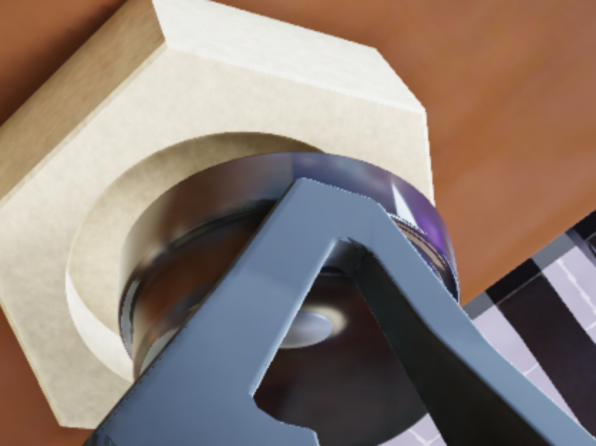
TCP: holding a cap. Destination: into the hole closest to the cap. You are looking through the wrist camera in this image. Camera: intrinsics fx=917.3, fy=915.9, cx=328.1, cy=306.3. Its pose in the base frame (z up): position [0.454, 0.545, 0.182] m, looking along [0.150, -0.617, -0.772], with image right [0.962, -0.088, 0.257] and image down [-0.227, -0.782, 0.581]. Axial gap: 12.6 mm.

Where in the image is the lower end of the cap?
[288, 282]
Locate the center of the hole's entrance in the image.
[232, 278]
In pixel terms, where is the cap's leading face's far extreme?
[323, 376]
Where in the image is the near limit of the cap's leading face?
[241, 157]
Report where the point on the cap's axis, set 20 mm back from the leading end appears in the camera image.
[295, 366]
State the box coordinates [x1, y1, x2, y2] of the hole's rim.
[66, 131, 384, 399]
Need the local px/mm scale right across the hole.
5.0
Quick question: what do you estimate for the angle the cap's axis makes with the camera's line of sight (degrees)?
47 deg
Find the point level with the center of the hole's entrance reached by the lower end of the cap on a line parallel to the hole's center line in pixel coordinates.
[273, 246]
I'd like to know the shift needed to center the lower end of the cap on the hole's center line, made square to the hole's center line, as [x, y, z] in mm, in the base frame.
[-9.2, -5.5, 0.0]
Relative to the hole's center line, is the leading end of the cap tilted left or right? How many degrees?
Right, 12 deg
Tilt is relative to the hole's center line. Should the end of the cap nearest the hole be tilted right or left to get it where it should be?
left
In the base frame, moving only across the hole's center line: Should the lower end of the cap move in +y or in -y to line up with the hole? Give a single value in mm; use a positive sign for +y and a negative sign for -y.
-5
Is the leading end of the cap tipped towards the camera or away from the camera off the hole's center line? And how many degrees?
Towards, 10 deg
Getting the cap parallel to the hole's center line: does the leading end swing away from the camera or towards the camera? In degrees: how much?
Away, 10 deg
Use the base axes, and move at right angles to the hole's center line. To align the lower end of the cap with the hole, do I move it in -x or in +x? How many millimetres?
-x, 9 mm
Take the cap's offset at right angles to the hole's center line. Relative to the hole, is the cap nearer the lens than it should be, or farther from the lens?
Nearer
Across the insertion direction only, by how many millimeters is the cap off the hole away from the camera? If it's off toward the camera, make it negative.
-4 mm
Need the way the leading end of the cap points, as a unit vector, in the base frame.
[0.18, 0.19, -0.97]
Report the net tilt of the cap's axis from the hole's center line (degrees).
15 deg
